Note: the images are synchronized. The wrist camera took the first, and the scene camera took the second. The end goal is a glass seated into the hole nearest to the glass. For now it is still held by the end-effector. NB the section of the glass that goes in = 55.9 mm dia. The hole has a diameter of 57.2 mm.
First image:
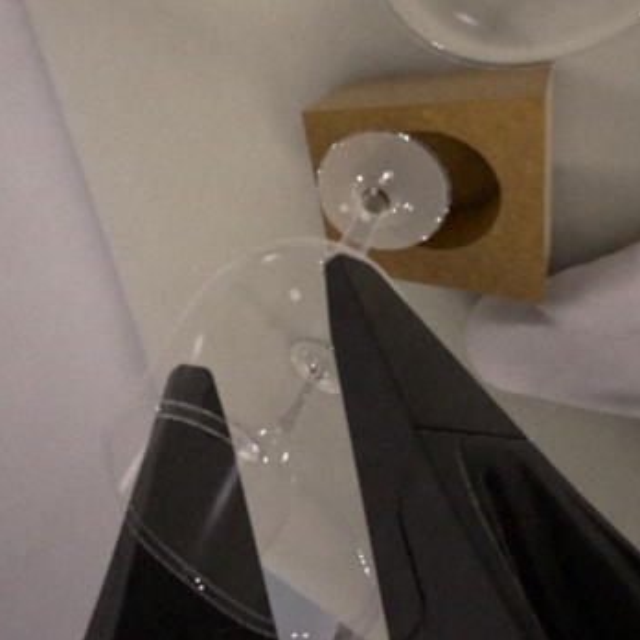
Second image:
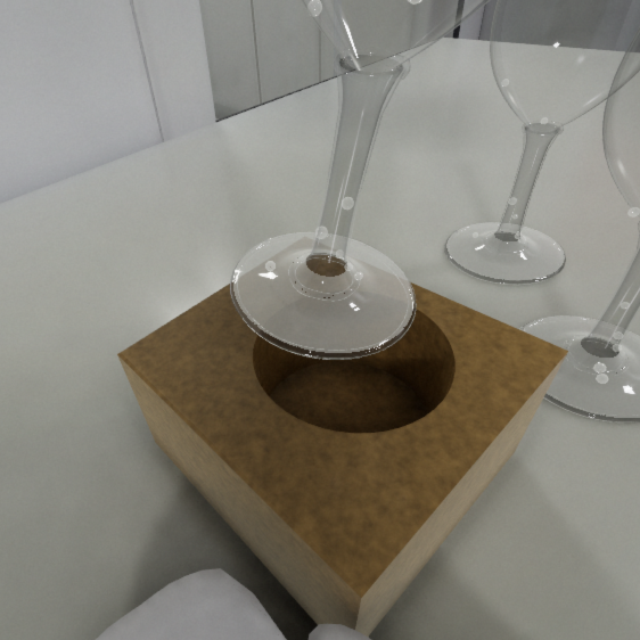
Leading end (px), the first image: [379, 190]
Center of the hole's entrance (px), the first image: [426, 193]
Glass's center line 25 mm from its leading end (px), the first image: [367, 216]
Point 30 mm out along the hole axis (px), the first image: [405, 229]
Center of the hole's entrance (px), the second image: [348, 350]
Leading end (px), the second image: [320, 291]
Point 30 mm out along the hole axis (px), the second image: [354, 268]
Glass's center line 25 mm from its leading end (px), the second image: [335, 222]
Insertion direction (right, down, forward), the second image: [0.14, 0.73, 0.67]
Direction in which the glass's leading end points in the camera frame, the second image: [-0.01, 0.67, 0.74]
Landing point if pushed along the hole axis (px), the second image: [320, 317]
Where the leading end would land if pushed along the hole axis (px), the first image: [387, 179]

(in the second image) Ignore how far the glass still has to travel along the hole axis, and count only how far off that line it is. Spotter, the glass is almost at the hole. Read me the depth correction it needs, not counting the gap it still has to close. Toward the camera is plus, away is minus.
+14.6 mm

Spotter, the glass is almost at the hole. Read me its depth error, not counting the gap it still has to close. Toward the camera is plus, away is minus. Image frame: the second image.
-14.6 mm

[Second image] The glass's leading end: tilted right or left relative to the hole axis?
Left

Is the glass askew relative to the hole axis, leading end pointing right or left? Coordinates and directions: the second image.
Left

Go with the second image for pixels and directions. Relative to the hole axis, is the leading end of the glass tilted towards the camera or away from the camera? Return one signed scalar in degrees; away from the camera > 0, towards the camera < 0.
+3

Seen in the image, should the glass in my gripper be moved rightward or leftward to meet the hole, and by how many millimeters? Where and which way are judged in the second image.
Rightward, 8.9 mm
